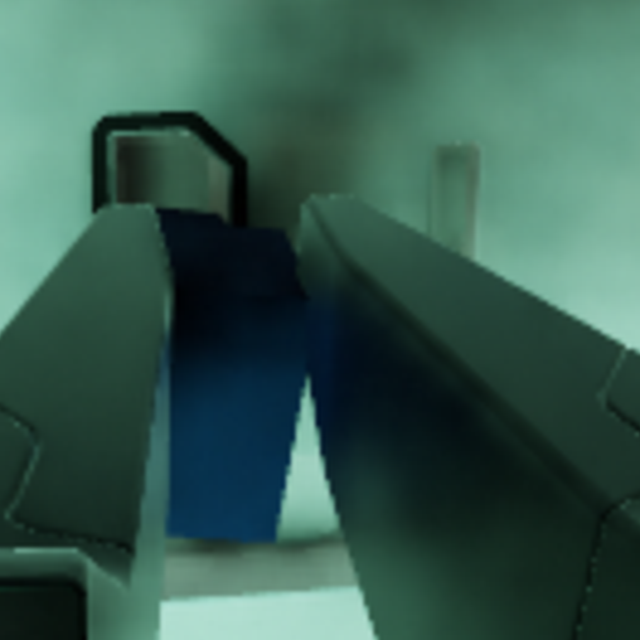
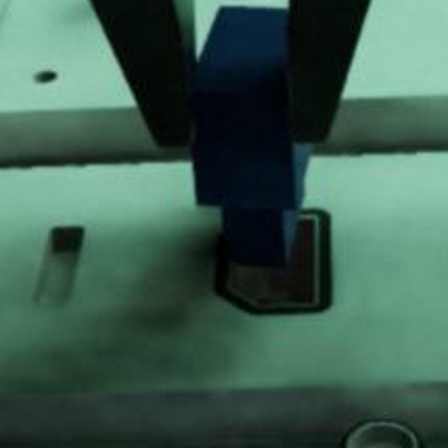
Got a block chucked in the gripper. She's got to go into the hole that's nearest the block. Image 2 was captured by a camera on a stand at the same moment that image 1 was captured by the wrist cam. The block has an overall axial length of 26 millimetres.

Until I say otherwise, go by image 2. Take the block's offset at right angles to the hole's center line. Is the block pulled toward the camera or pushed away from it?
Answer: pushed
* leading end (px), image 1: (185, 295)
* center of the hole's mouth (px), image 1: (171, 231)
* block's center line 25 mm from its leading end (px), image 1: (218, 413)
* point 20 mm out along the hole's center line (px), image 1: (196, 320)
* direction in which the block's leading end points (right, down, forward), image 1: [0.00, -0.23, 0.97]
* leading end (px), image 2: (264, 227)
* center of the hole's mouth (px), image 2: (273, 259)
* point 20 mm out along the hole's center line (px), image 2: (264, 119)
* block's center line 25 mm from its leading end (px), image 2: (253, 56)
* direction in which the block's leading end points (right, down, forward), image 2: [0.04, 0.87, 0.50]
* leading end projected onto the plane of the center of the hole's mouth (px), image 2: (265, 232)
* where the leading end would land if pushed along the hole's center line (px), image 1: (184, 292)

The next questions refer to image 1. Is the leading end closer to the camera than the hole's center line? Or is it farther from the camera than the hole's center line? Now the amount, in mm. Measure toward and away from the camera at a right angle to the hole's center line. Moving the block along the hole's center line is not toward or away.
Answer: farther, 6.2 mm

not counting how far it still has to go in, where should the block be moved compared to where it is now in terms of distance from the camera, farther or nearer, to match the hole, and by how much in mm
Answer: nearer, 6.2 mm
